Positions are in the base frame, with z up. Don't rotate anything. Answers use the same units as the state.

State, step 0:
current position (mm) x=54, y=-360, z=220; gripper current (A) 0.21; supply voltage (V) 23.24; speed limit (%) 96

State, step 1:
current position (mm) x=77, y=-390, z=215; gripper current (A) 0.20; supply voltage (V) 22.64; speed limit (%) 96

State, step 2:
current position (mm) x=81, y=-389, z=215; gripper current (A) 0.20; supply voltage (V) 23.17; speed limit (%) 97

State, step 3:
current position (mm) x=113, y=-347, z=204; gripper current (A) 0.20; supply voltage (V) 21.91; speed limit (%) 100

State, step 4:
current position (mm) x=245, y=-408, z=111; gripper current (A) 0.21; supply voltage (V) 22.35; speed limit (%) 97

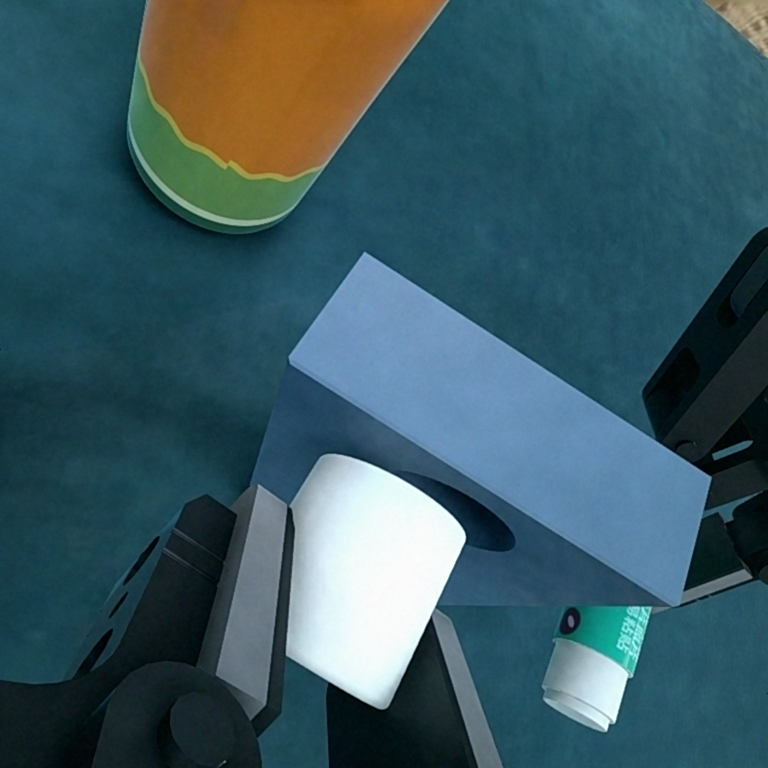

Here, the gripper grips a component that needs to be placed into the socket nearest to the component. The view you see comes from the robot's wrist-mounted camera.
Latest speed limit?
97%

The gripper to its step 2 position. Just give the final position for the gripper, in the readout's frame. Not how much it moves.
x=81, y=-389, z=215
